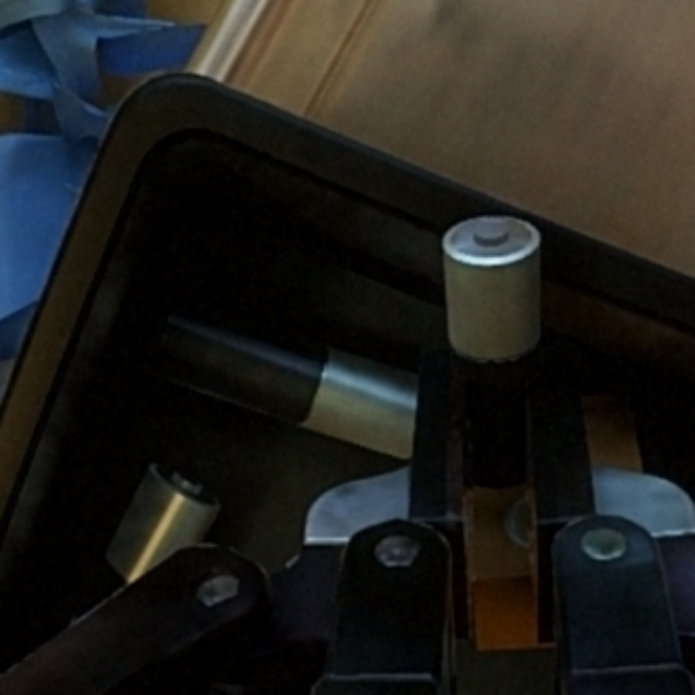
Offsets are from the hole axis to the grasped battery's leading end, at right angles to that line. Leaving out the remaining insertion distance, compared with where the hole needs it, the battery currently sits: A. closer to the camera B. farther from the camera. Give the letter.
B

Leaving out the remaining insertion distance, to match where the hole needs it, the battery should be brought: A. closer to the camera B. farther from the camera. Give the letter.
A

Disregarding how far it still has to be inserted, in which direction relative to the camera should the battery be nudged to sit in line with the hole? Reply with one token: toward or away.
toward

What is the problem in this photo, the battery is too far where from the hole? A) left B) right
A

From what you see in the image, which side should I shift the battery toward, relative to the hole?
The right

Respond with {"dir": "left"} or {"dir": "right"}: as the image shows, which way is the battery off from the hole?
{"dir": "left"}
